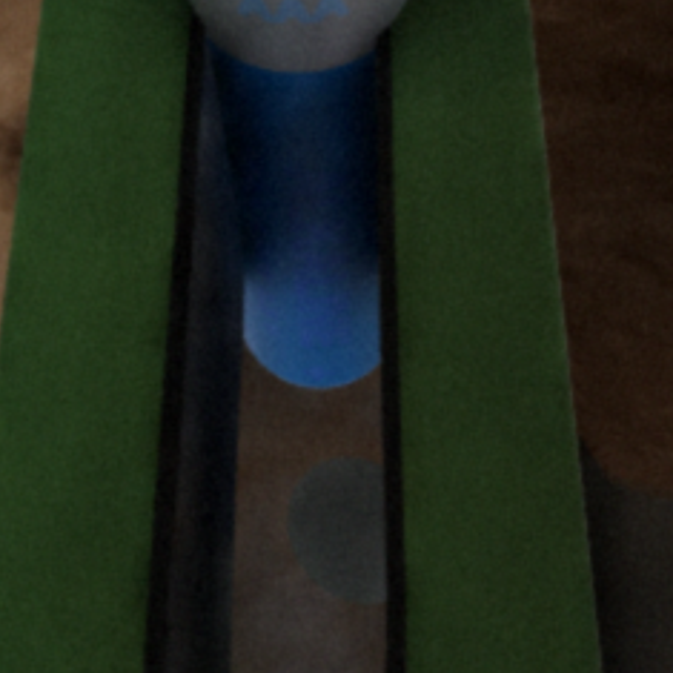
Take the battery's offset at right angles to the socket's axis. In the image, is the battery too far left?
Yes

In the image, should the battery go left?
No

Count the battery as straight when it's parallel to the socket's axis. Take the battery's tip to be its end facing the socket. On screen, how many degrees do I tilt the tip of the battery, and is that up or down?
2°, down

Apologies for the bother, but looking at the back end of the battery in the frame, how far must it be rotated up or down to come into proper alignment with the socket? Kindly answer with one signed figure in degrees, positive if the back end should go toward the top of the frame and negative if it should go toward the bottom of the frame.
+2°

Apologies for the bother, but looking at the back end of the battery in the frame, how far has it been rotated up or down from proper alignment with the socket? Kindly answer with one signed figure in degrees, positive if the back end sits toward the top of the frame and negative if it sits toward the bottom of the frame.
-2°

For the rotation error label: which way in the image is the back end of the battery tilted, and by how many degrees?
Left, 18°

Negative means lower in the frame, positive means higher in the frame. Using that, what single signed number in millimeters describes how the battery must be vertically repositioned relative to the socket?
-4.5 mm

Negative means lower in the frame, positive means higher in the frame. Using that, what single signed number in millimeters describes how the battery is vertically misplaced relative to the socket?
+4.5 mm

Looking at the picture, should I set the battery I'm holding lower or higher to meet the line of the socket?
lower
